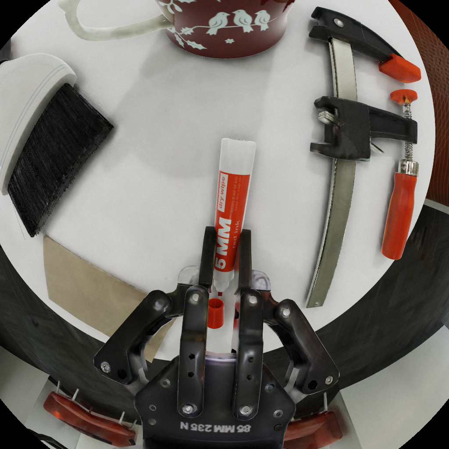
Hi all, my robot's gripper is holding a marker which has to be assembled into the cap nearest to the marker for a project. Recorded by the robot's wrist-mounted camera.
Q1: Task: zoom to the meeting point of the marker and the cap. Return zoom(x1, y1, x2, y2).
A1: zoom(170, 250, 270, 350)
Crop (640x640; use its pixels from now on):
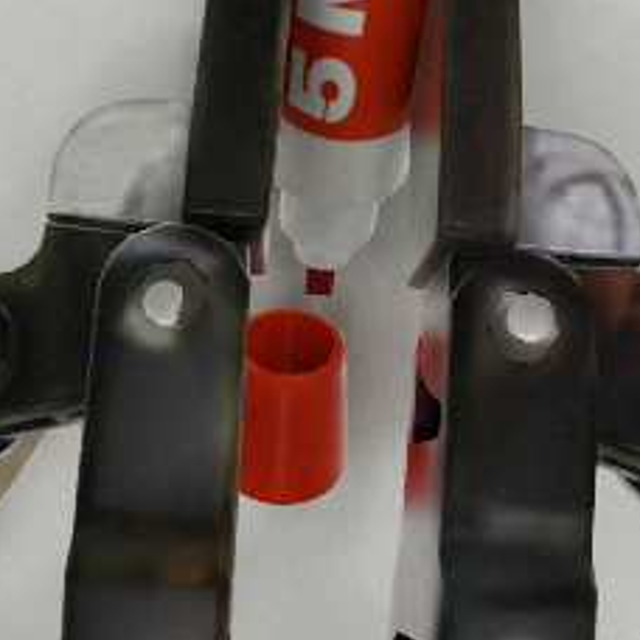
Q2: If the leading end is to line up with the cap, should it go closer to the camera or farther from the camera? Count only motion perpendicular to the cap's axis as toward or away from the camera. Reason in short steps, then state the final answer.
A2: Leading end at (318, 286), cap at (288, 343)
Gap along the axis ≈ 13.4 mm
Pushed straight in, it lands at (312, 363)
Its miss has a component of 18.1 px closer to the camera
Scale that way ≈ 5.18 px/mm
Offset = 18.1 / 5.18 = 3.5 mm
=> Farther
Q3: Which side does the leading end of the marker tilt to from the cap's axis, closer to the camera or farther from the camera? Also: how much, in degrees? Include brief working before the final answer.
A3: Leading end at (318, 286)
30 mm back along its center line: (342, 101)
If it were straight, that would be at (336, 79)
The difference has a component of 18.8 px closer to the camera
At about 4.77 px/mm, that's 18.8 / 4.77 = 3.9 mm
Its back end leans asin(3.9 / 30) = 7° that way, so its leading end points farther from the camera
=> 7° farther
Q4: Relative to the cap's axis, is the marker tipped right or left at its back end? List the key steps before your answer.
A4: Leading end at (318, 286)
30 mm back along its center line: (342, 101)
If it were straight, that would be at (336, 79)
The difference has a component of 7.8 px right
At about 9.19 px/mm, that's 7.8 / 9.19 = 0.8 mm
Its back end leans asin(0.8 / 30) = 2° that way, so its leading end points left
=> Right
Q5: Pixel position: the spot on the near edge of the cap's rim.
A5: (286, 374)
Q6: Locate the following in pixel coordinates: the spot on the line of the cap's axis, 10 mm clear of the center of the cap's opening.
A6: (292, 286)
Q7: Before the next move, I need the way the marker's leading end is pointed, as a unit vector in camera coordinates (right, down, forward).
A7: [-0.10, 0.88, 0.46]
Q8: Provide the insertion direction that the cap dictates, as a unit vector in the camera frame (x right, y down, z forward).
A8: [-0.08, 0.94, 0.34]
